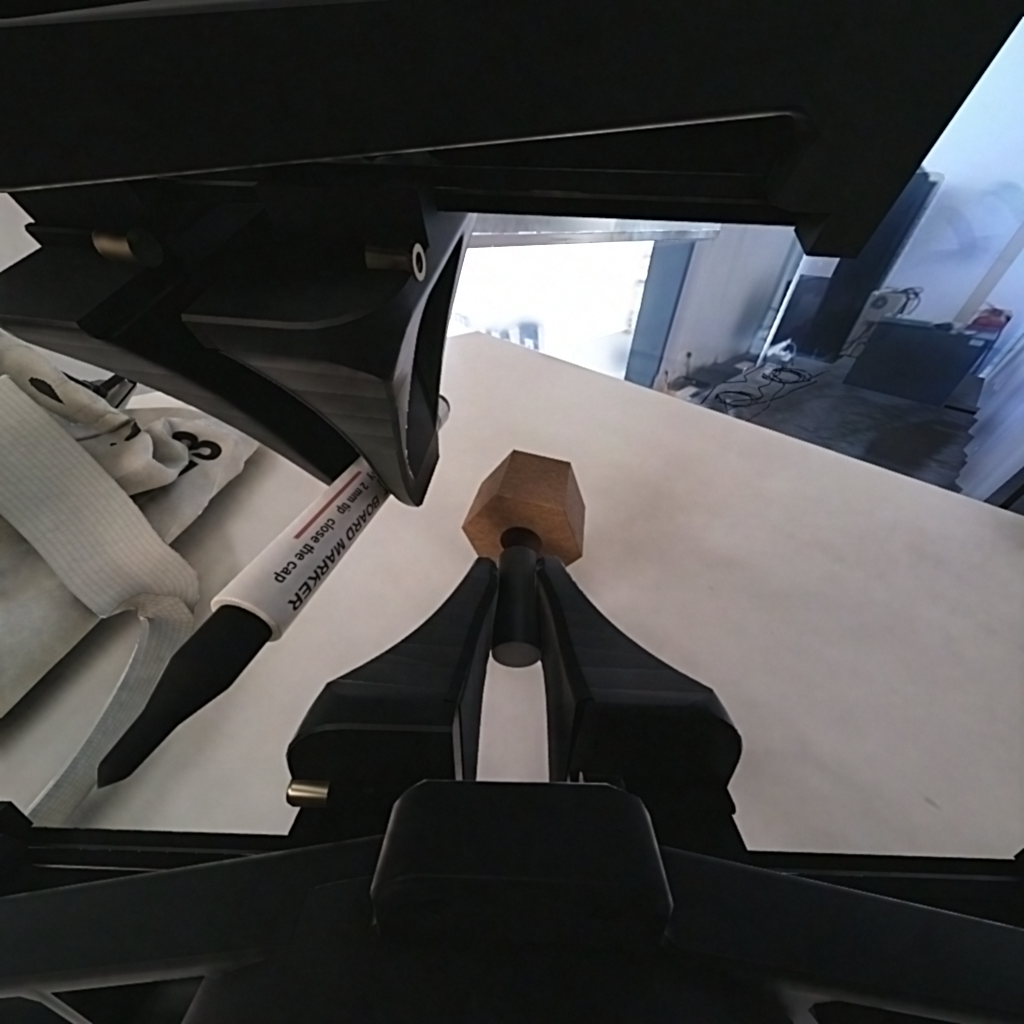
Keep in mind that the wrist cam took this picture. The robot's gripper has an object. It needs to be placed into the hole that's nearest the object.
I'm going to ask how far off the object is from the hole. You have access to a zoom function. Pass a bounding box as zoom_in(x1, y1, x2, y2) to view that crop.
zoom_in(360, 470, 600, 710)
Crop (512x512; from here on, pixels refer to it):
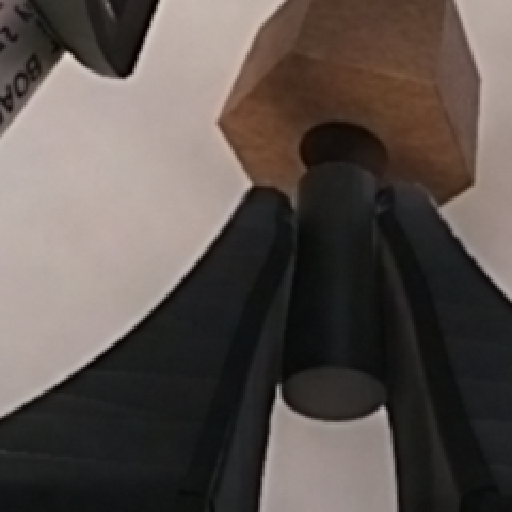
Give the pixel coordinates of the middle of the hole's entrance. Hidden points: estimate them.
(343, 156)
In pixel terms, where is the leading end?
(338, 193)
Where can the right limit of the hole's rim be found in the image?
(387, 167)
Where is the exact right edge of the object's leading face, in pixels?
(381, 198)
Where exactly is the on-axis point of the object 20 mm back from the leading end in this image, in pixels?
(335, 295)
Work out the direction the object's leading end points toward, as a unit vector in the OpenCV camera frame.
[0.03, -0.64, 0.77]
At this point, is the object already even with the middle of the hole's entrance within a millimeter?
No
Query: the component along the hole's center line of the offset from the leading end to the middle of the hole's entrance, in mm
14
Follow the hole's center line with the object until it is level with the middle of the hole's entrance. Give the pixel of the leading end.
(352, 134)
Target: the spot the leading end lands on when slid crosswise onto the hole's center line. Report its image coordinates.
(328, 214)
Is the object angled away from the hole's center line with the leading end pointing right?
No
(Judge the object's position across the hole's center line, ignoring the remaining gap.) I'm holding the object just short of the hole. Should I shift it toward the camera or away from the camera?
I should shift it away from the camera.
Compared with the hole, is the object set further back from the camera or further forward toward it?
Further forward
